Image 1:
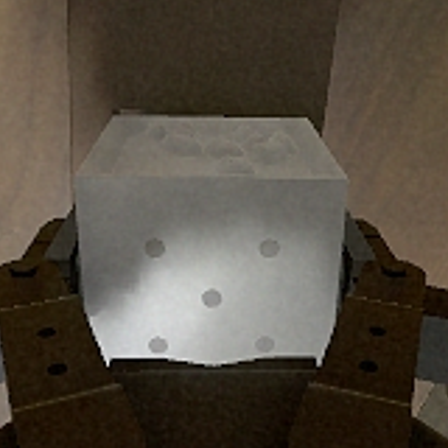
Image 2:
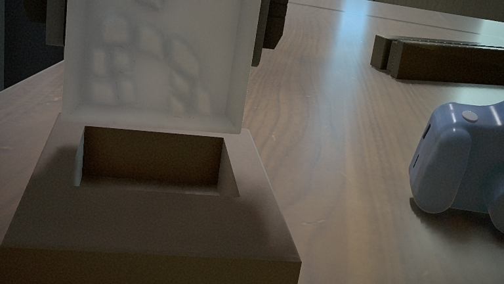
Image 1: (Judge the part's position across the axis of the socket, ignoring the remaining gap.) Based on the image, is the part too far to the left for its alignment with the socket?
No
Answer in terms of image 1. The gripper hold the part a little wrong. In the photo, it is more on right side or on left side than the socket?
Right side
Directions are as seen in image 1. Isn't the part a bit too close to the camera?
Yes
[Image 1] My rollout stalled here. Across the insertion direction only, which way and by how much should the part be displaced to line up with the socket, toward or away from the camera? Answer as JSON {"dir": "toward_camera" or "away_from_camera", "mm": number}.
{"dir": "away_from_camera", "mm": 4.7}
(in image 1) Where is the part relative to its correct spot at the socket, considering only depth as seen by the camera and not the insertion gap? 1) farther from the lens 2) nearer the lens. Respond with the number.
2
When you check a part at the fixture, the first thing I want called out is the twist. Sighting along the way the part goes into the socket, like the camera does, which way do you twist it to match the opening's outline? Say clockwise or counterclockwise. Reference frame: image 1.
clockwise
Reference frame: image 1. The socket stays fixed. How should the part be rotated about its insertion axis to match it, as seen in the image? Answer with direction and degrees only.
clockwise 3 degrees
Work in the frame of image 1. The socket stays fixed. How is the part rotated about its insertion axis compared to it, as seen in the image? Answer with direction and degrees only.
counterclockwise 3 degrees
